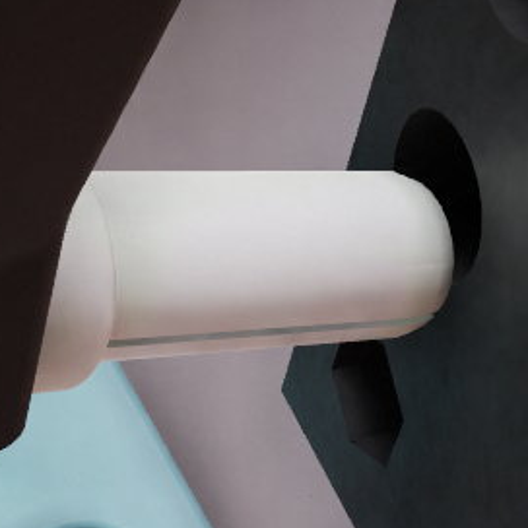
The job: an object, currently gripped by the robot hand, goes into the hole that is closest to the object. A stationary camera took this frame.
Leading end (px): (413, 253)
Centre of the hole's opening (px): (436, 197)
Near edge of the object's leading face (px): (463, 247)
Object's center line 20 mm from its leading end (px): (226, 261)
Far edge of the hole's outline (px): (396, 205)
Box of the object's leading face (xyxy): [365, 175, 463, 329]
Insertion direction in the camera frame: [0.84, -0.24, 0.49]
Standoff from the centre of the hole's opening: 3.1 mm
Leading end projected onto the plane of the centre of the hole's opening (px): (443, 248)
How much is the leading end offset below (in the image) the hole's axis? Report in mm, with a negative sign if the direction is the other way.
4.5
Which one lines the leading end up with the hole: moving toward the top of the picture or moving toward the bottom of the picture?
Up
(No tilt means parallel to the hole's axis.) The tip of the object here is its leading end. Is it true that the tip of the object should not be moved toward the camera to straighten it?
No
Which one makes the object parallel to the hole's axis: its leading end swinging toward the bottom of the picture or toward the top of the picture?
Up
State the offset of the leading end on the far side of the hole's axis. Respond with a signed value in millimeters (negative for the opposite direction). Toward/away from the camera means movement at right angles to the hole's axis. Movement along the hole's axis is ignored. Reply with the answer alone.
0.3
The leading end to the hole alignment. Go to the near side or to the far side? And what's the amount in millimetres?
Near side, 0.3 mm
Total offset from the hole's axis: 4.5 mm
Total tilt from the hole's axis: 13°
